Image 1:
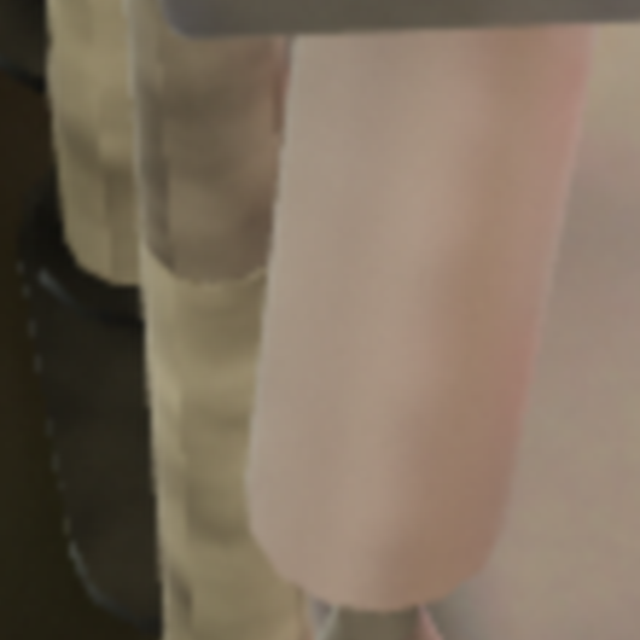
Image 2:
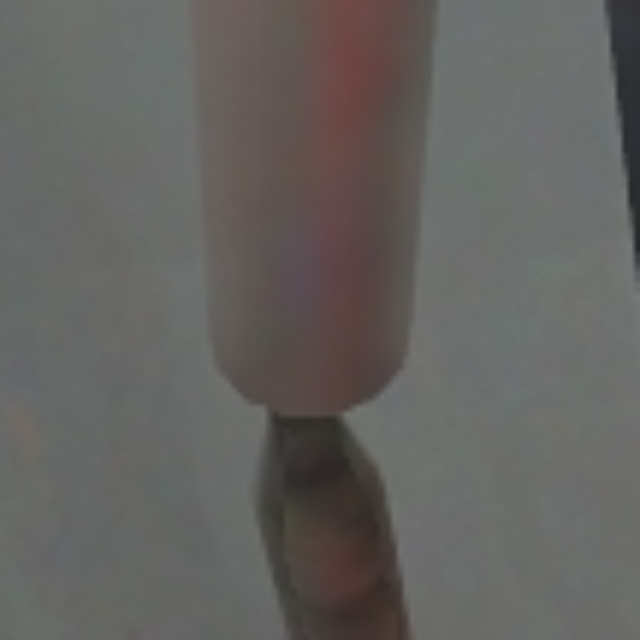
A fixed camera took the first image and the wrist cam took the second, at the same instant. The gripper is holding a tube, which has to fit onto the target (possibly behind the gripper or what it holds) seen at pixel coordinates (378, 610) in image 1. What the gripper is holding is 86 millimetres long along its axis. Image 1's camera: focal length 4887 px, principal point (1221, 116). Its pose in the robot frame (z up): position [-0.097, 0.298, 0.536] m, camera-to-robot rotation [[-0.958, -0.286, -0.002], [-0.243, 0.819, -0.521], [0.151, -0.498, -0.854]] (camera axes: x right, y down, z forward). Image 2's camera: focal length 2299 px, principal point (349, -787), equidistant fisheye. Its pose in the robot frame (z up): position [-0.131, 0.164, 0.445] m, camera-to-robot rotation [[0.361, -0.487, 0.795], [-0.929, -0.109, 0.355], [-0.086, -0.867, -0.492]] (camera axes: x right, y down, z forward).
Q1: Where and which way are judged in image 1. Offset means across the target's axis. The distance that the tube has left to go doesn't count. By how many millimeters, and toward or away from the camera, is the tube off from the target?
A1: 1.5 mm away from the camera.
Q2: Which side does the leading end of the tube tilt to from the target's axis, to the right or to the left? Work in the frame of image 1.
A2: left
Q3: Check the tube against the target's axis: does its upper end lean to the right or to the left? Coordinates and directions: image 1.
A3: right
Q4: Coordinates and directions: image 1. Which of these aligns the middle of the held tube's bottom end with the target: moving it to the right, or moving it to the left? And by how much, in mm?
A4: 0.1 mm right
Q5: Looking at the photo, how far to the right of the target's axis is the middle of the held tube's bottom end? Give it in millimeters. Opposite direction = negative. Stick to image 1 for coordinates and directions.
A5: -0.1
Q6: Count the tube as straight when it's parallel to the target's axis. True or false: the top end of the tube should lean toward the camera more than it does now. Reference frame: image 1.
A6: True
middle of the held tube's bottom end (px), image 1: (376, 500)
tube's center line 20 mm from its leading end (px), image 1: (412, 260)
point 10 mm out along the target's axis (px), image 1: (379, 522)
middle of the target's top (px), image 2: (299, 406)
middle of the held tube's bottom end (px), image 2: (309, 330)
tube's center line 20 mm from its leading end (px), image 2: (310, 160)
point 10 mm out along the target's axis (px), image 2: (282, 325)
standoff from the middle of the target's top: 9.2 mm
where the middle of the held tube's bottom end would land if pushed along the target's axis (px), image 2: (323, 404)
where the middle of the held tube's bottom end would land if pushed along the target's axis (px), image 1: (376, 581)
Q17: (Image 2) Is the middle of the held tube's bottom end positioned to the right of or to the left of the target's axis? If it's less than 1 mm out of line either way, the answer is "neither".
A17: right
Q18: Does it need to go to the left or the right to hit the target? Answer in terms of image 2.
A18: left
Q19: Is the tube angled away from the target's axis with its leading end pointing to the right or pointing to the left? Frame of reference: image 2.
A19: left
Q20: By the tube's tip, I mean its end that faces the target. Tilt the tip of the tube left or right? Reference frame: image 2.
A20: Right
